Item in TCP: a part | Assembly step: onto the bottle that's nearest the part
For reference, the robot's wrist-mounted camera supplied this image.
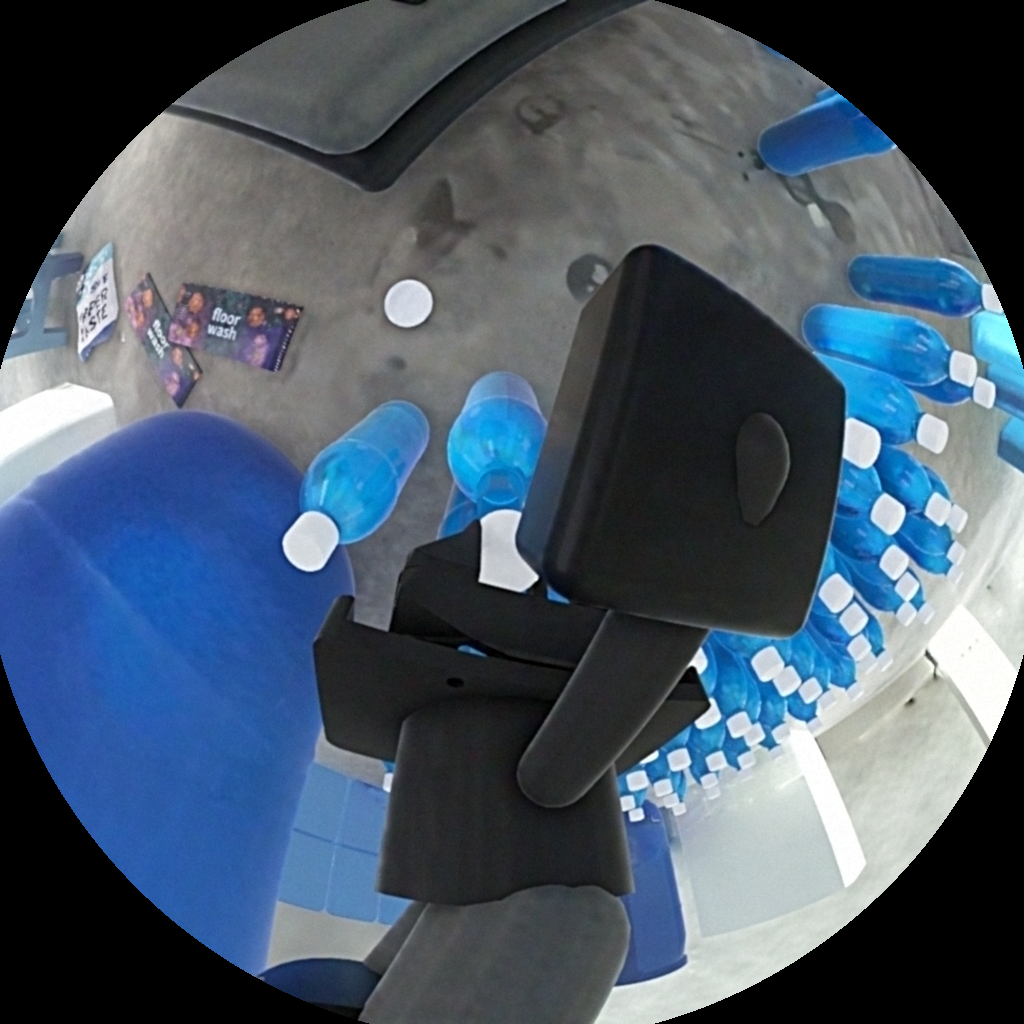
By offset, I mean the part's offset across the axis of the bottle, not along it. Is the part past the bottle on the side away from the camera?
Yes
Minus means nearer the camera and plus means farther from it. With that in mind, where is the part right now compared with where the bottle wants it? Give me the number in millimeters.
+6 mm
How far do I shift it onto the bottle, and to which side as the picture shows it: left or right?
3 mm to the left
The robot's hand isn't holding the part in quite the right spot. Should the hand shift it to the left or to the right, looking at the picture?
It should shift it to the left.
